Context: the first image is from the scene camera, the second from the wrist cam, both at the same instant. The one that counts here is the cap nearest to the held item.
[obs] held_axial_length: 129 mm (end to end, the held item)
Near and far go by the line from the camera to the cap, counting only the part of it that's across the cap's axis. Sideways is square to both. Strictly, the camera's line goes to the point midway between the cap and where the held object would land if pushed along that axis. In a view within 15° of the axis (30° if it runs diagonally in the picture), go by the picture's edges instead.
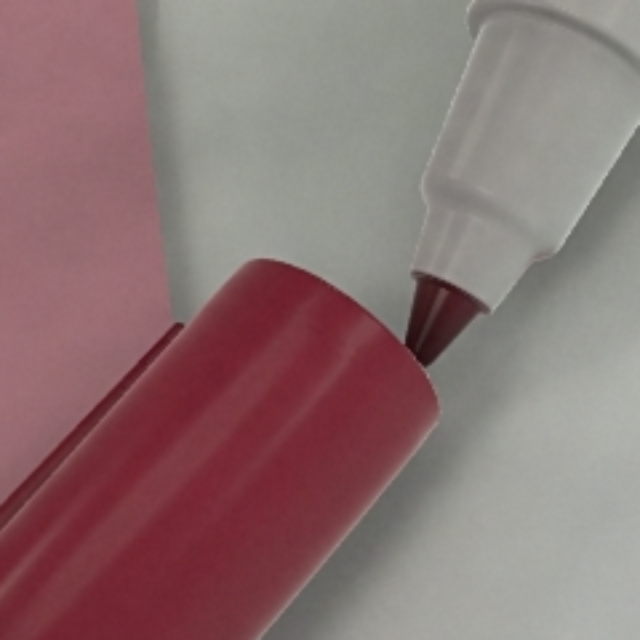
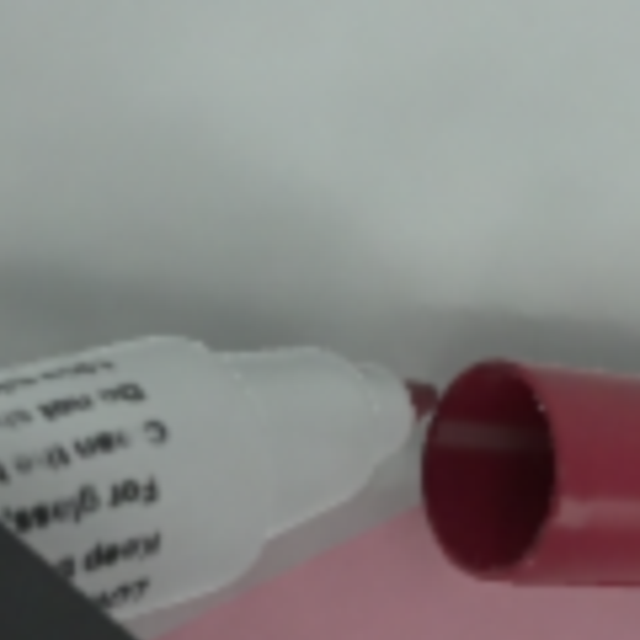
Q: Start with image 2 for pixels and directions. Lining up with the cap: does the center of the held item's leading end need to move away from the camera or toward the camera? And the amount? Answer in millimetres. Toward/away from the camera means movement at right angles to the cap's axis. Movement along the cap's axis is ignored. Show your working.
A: Image 2: leading end at [438, 393], cap at [487, 469]
Image 1: leading end at [409, 373], cap at [337, 345]
Let g be the gap along the axis, d the offset away from image 2's camera, and s the offset downward in image 2
s ≈ -5.1 mm
In image 2 it looks 3.7 mm out along the axis: 0.77 g + 0.64 d + 0.01 s = 3.7
In image 1 it looks 1.6 mm out along the axis: 0.93 g - 0.36 d + 0.05 s = 1.6
Solving: g = 2.9 mm, d = 2.4 mm
Final answer: Toward, 2.4 mm
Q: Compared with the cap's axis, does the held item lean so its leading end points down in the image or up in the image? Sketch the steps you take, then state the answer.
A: Leading end at [438, 393]
30 mm back along its center line: [127, 478]
If it were straight, that would be at [72, 365]
The difference has a component of 108.7 px down in the image
At about 16.06 px/mm, that's 108.7 / 16.06 = 6.8 mm
Its rear end leans asin(6.8 / 30) = 13° that way, so its leading end points up in the image
Final answer: Up
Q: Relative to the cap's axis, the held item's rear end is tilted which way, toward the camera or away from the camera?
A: Toward
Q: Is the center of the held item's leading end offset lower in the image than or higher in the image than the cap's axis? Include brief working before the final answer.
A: Leading end at [438, 393], cap at [487, 469]
Gap along the axis ≈ 2.9 mm
Pushed straight in, it lands at [470, 395]
Its miss has a component of 72.2 px up in the image
Scale that way ≈ 14.25 px/mm
Offset = 72.2 / 14.25 = 5.1 mm
Final answer: Higher
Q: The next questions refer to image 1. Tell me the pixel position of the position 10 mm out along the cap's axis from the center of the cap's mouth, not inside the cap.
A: [427, 239]
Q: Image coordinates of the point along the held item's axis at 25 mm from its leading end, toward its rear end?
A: [565, 66]
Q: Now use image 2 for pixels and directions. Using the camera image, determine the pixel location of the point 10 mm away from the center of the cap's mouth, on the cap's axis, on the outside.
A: [374, 463]
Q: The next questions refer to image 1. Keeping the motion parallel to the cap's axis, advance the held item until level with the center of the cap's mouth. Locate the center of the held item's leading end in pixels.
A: [384, 404]
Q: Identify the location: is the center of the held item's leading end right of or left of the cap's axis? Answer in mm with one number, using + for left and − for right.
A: -4.6
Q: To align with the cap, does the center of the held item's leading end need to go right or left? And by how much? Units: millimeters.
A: Left, 4.6 mm
